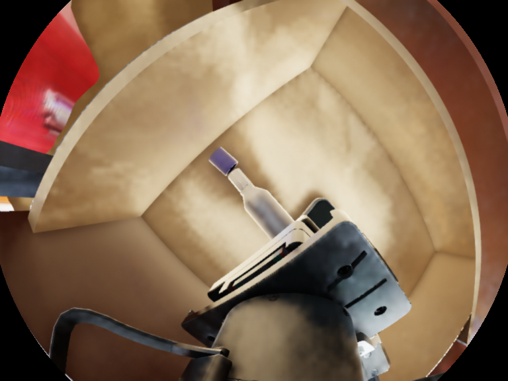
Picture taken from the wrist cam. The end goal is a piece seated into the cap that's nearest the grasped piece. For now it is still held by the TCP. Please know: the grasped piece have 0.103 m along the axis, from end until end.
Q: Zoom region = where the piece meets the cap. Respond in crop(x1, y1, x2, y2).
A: crop(190, 120, 290, 220)
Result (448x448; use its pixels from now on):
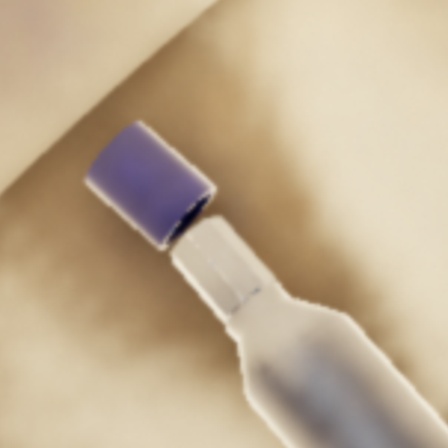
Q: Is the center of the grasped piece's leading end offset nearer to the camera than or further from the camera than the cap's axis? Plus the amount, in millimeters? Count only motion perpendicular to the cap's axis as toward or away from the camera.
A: Hard to tell from this view: probably between 12.0 mm nearer and 9.0 mm further. I'd look again from closer, or from another side.
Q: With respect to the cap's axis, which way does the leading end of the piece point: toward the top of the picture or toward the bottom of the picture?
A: Up
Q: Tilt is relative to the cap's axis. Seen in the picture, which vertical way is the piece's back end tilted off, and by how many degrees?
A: Down, 7°
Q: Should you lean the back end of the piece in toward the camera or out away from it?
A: away
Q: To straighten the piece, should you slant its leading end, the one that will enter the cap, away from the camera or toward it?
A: toward
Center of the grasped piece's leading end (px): [196, 239]
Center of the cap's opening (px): [188, 218]
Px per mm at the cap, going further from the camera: 0.6
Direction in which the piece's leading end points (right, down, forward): [-0.64, -0.73, 0.22]
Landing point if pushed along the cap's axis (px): [179, 223]
